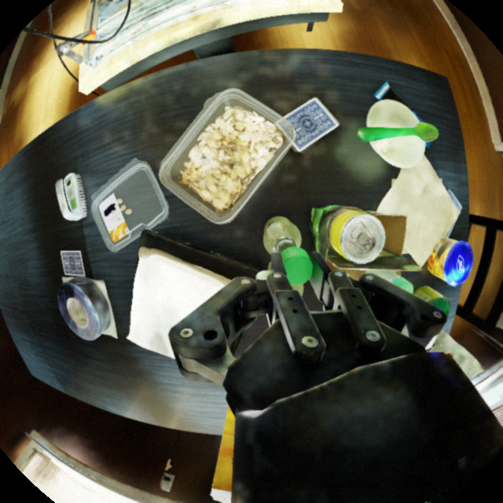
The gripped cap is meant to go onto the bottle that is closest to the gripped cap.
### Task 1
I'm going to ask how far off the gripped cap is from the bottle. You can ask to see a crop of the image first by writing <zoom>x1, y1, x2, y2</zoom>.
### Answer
<zoom>260, 210, 360, 310</zoom>
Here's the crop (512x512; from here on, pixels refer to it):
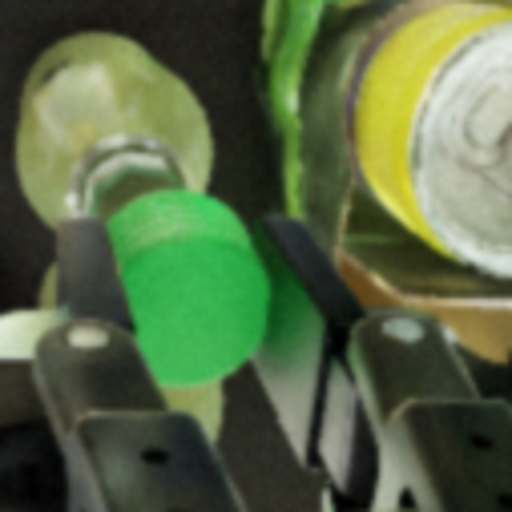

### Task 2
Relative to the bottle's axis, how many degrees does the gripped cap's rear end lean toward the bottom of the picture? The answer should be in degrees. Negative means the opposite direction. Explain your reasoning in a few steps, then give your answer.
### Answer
Leading end at x=168, y=262
10 mm back along its center line: x=179, y=290
If it were straight, that would be at x=176, y=279
The difference has a component of 11.1 px toward the bottom of the picture
At about 6.43 px/mm, that's 11.1 / 6.43 = 1.7 mm
Its rear end leans asin(1.7 / 10) = 10° that way, so its leading end points toward the top of the picture
Final answer: 10

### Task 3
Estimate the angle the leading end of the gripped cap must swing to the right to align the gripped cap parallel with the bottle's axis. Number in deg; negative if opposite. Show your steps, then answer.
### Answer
Leading end at x=168, y=262
10 mm back along its center line: x=179, y=290
If it were straight, that would be at x=176, y=279
The difference has a component of 4.2 px to the right
At about 6.61 px/mm, that's 4.2 / 6.61 = 0.6 mm
Its rear end leans asin(0.6 / 10) = 3° that way, so its leading end points to the left
Final answer: 3

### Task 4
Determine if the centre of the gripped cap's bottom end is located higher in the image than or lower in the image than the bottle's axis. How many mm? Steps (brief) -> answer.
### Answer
Leading end at x=168, y=262, bottle at x=139, y=217
Gap along the axis ≈ 34.1 mm
Pushed straight on, it lands at x=147, y=213
Its miss has a component of 3.8 px toward the top of the picture
Scale that way ≈ 5.22 px/mm
Offset = 3.8 / 5.22 = 0.7 mm
Final answer: 0.7 mm higher
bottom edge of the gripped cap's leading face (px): x=162, y=332
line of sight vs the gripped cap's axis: 27 deg
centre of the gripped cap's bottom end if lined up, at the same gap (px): x=159, y=266
